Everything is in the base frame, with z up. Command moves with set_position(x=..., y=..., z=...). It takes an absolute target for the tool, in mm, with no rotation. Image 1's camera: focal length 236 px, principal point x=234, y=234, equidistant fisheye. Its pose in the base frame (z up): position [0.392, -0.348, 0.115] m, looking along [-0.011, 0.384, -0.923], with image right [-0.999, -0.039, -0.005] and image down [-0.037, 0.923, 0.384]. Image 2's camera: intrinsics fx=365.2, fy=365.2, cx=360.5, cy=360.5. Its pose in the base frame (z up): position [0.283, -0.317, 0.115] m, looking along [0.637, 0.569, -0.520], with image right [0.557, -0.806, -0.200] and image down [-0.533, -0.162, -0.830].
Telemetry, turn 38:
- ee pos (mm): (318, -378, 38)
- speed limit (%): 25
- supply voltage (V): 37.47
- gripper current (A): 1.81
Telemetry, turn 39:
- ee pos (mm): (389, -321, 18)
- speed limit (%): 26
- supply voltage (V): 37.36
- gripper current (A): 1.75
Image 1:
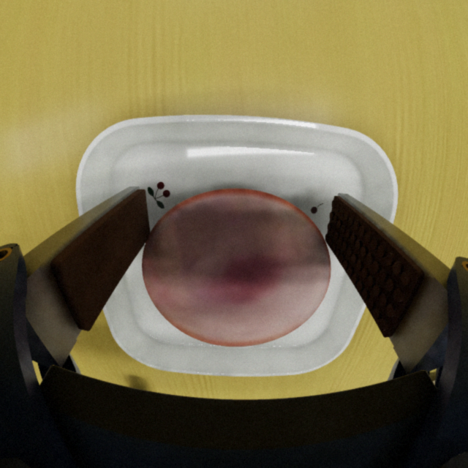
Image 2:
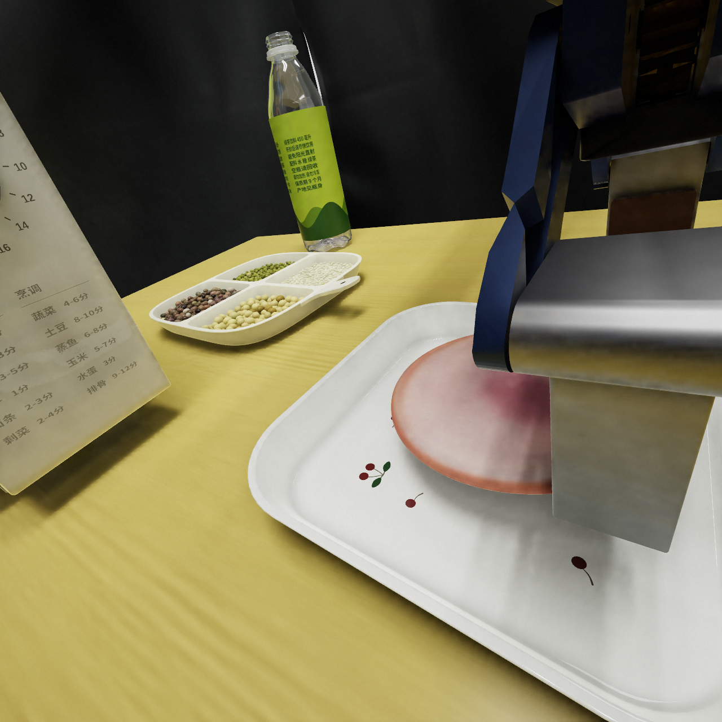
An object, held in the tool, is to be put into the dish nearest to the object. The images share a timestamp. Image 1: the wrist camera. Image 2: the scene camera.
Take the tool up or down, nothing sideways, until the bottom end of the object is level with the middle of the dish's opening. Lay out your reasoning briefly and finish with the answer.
Now at (389, -321, 18)
Move by (0, 0, -3)
x: 389 + 0 = 389
y: -321 + 0 = -321
z: 18 - 3 = 15
Final answer: set_position(x=389, y=-321, z=15)
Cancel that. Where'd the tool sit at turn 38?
(318, -378, 38)
